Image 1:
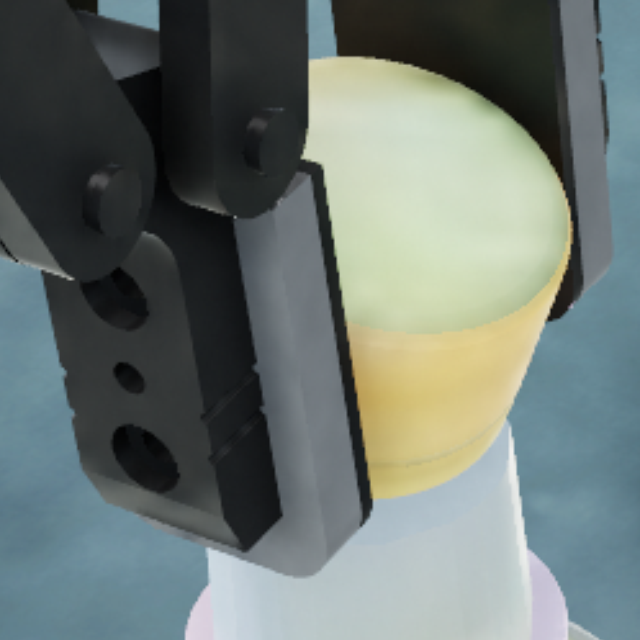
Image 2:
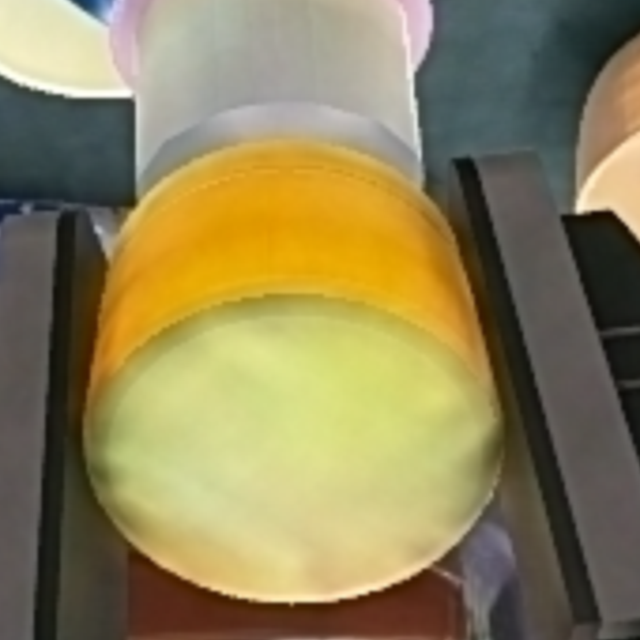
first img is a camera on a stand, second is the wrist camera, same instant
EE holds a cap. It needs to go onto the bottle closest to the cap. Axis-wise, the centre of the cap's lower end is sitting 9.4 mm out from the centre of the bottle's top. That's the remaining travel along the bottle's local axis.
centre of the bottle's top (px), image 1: [356, 451]
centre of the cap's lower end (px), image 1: [327, 353]
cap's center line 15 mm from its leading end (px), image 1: [366, 236]
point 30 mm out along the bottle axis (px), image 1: [318, 157]
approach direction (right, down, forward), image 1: [0.15, 0.83, 0.53]
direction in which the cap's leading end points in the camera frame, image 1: [-0.15, 0.67, 0.73]
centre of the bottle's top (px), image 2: [279, 192]
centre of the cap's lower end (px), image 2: [283, 292]
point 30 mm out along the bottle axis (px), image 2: [305, 514]
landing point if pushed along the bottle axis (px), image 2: [276, 205]
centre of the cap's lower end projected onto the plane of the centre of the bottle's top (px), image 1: [338, 441]

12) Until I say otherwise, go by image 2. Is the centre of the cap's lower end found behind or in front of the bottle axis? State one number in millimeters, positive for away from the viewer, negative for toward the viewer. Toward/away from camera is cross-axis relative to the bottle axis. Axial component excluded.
2.1

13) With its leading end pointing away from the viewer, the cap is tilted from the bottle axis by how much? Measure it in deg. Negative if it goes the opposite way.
23

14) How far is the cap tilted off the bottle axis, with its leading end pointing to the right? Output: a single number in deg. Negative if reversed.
0

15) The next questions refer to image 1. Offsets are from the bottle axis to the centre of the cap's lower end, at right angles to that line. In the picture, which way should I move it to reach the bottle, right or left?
right

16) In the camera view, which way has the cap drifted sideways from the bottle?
To the left

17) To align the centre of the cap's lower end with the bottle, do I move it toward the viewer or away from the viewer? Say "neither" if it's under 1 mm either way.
toward

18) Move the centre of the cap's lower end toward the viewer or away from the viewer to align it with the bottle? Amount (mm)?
toward, 1.7 mm
